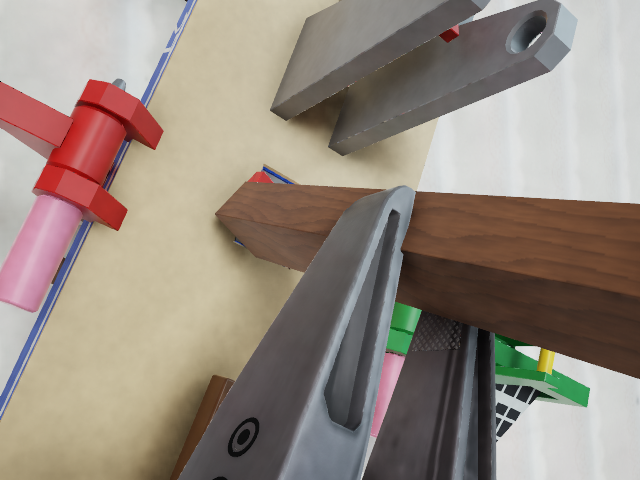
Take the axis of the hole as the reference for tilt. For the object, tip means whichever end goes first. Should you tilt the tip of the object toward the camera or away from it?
toward
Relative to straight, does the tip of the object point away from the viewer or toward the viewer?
away
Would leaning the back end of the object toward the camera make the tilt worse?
Yes
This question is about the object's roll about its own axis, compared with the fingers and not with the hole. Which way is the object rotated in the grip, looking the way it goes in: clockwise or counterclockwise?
clockwise
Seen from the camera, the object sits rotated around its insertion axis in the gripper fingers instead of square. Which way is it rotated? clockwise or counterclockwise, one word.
clockwise
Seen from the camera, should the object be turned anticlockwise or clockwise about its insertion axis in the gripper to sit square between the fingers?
Anticlockwise
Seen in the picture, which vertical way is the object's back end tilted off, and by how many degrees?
Down, 10°
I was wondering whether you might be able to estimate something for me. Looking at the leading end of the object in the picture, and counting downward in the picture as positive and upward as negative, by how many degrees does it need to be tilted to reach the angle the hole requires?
+10°
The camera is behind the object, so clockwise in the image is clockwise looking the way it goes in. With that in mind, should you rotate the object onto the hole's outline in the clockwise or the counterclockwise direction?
Rotate it in the counterclockwise direction.
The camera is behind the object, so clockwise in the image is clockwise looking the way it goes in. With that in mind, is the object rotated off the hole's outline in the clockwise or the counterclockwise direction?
It's rotated off in the clockwise direction.
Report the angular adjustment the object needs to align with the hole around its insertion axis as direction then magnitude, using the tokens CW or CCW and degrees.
CCW 19
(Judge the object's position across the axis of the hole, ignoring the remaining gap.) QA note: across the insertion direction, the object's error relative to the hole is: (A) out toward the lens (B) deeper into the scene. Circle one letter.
A
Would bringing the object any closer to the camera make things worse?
Yes
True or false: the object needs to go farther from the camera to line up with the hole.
True
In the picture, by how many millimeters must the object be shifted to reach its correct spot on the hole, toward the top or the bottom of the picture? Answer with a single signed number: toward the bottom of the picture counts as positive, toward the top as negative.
+3.3 mm
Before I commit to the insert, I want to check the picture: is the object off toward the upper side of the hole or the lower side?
It's off toward the upper side in the picture.
